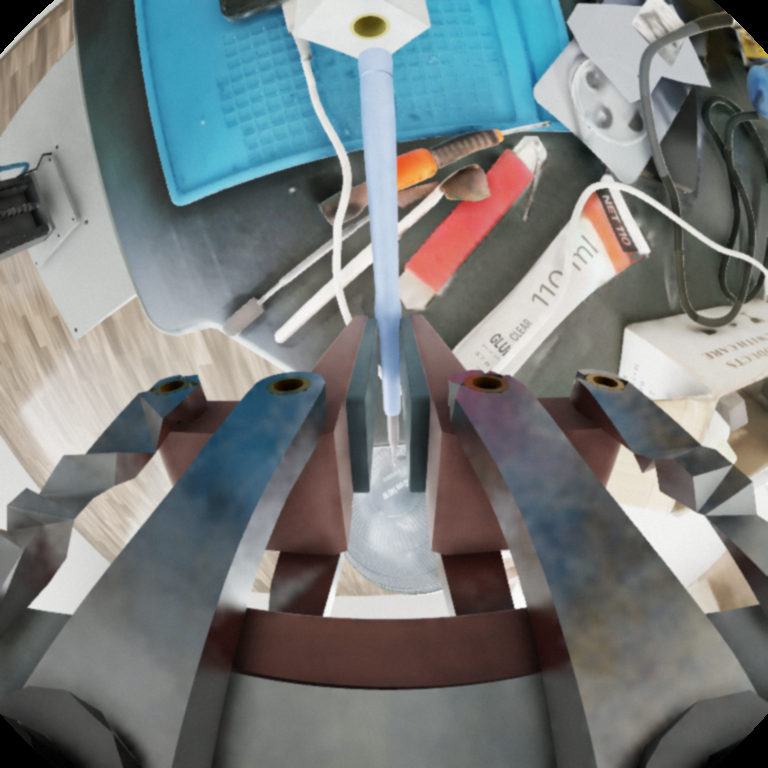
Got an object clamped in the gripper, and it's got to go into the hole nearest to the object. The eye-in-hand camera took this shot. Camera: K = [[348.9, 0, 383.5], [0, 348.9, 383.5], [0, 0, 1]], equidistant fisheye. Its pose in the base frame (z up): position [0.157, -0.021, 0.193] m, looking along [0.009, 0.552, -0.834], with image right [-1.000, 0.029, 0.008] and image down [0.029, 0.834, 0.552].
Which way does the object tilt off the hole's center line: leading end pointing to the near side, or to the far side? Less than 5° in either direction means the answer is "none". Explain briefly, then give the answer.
Leading end at (374, 53)
50 mm back along its center line: (382, 184)
If it were straight, that would be at (382, 174)
The difference has a component of 13.2 px to the far side
At about 1.39 px/mm, that's 13.2 / 1.39 = 9.5 mm
Its back end leans asin(9.5 / 50) = 11° that way, so its leading end points to the near side
Answer: Near side

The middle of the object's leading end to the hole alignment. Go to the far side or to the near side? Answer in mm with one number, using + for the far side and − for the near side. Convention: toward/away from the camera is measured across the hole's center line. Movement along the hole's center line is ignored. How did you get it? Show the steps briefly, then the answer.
Leading end at (374, 53), hole at (369, 26)
Gap along the axis ≈ 20.2 mm
Pushed straight in, it lands at (372, 20)
Its miss has a component of 5.9 px to the near side
Scale that way ≈ 1.82 px/mm
Offset = 5.9 / 1.82 = 3.2 mm
Answer: 3.2

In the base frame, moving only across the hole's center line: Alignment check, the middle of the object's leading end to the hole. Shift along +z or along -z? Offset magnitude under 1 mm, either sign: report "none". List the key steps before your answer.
Move right ≈ -1.0 mm, along [-1.00, -0.03, 0.00]
Move to the far side ≈ 3.2 mm, along [-0.01, 0.42, -0.91]
z: -1.0 × 0.0 + 3.2 × -0.91 = -2.9 mm
Answer: -z

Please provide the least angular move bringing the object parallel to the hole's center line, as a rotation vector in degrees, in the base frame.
[11, 0, 0]

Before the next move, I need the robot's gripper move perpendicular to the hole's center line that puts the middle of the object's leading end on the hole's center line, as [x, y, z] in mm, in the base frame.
[1.0, 1.4, -2.9]

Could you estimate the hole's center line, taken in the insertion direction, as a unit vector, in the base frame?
[0.02, -0.90, -0.43]
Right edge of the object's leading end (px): (391, 53)
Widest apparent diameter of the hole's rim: 33 px
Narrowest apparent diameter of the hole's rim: 21 px
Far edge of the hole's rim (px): (370, 37)
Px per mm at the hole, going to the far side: 1.8
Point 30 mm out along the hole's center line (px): (373, 78)
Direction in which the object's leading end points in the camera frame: [-0.05, -0.94, -0.33]
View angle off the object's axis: 55°
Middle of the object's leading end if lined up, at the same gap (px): (372, 60)
